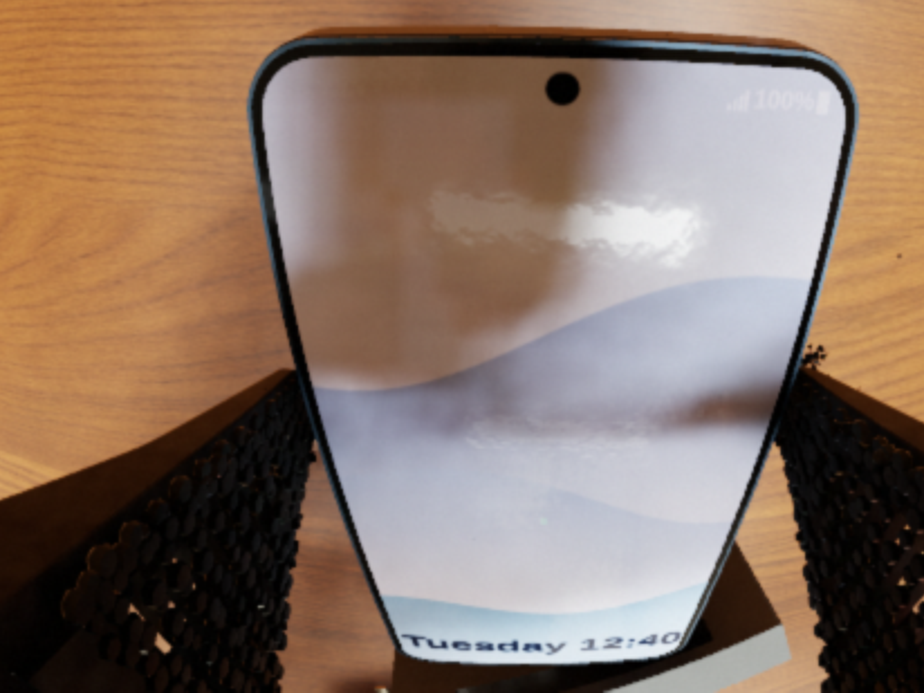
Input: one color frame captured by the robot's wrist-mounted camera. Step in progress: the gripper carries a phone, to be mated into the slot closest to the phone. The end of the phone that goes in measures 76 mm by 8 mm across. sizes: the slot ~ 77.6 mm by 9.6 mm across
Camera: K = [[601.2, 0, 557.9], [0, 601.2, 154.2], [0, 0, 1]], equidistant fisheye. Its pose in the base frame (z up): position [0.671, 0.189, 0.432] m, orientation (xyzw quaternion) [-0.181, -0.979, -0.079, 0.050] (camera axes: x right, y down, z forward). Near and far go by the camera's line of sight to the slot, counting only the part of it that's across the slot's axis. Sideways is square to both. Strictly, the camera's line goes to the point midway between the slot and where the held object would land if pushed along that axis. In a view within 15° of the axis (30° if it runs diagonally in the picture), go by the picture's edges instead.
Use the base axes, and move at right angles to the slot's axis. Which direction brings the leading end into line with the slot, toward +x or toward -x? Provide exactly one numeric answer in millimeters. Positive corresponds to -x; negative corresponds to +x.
6
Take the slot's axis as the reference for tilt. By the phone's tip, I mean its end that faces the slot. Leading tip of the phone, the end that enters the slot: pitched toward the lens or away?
Away
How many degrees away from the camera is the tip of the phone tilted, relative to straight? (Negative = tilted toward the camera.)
19.9°
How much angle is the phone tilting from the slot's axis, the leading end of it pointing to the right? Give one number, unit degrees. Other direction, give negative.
-14.0
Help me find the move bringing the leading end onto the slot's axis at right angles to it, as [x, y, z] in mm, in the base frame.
[-5.9, 0.0, 0.7]
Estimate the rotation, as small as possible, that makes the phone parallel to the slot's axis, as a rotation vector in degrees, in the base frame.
[13, 0, 21]
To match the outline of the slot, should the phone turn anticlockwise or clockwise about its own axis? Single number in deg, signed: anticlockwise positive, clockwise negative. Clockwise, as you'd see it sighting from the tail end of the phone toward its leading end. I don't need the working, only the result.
6.6
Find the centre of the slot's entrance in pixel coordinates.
(579, 673)
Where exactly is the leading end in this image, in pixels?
(540, 654)
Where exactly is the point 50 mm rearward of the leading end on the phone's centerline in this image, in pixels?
(543, 571)
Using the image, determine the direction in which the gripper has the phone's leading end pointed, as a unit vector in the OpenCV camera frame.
[-0.04, 0.94, 0.35]
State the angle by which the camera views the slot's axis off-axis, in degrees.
34.5 deg
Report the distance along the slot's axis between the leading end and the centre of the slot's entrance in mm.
15 mm
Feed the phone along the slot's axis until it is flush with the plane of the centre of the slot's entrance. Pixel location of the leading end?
(559, 677)
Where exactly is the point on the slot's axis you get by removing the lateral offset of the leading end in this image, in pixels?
(560, 650)
